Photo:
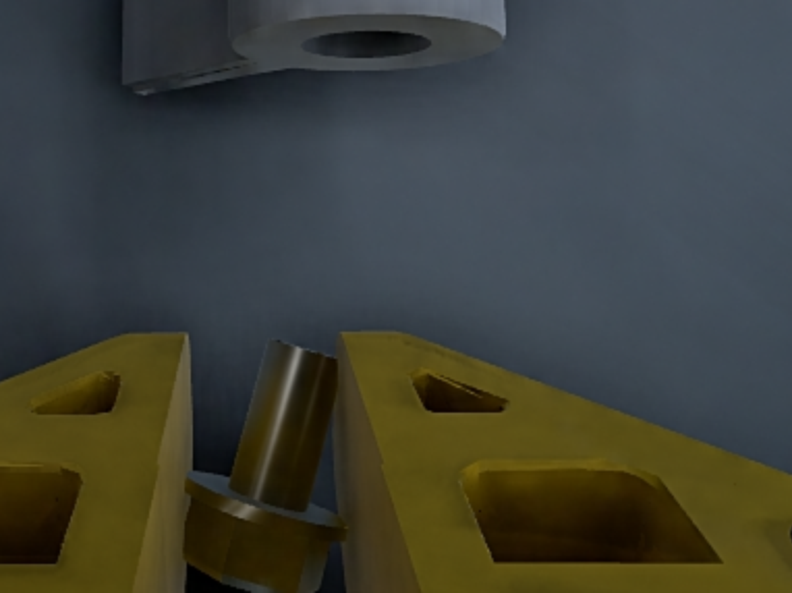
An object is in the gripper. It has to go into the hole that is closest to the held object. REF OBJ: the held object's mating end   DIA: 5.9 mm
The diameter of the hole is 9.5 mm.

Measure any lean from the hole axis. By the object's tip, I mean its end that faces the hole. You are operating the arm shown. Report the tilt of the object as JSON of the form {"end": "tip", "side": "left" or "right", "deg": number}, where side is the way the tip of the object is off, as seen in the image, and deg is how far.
{"end": "tip", "side": "right", "deg": 16.0}
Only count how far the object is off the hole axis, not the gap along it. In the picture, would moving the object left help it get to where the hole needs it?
No
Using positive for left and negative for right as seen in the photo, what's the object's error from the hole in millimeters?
+4.9 mm
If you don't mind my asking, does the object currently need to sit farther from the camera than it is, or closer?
closer
